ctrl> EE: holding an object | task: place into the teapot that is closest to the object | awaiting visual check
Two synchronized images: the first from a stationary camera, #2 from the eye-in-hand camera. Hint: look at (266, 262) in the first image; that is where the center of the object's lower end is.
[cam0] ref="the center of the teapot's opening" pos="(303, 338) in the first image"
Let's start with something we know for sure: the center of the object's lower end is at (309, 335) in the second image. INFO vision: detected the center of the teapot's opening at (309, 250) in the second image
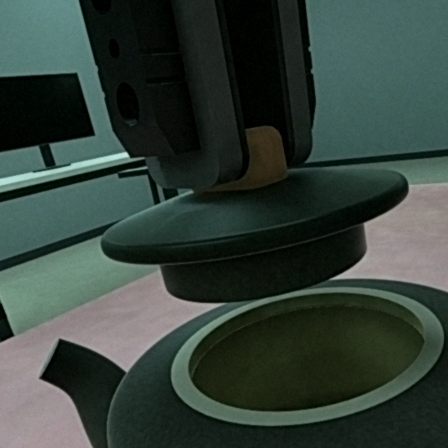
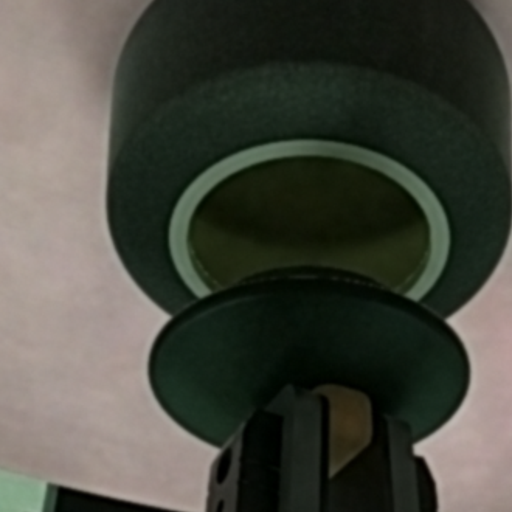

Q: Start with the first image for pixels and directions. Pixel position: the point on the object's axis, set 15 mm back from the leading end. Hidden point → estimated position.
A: (251, 192)
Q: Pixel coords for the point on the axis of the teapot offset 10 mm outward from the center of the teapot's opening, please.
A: (296, 296)
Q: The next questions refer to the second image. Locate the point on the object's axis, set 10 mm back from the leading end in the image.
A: (309, 377)
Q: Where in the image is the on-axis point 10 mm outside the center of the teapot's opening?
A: (309, 287)
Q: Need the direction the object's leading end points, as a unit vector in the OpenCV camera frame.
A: [-0.05, -0.65, 0.76]
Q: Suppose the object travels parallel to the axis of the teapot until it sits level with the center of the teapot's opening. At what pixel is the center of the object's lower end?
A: (309, 267)
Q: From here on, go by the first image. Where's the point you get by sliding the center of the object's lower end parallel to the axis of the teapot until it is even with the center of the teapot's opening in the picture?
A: (281, 339)
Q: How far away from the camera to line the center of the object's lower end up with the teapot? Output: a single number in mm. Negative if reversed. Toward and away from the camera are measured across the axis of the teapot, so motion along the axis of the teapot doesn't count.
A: -1.6
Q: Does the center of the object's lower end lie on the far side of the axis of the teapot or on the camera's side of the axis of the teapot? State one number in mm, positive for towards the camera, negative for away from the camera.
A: -1.6
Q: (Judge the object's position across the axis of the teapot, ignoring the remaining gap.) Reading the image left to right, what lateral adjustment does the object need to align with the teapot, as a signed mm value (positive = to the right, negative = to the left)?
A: +4.8 mm
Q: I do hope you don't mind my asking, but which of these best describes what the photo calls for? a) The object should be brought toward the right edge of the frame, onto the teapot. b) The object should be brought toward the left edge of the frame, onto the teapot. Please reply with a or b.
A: a
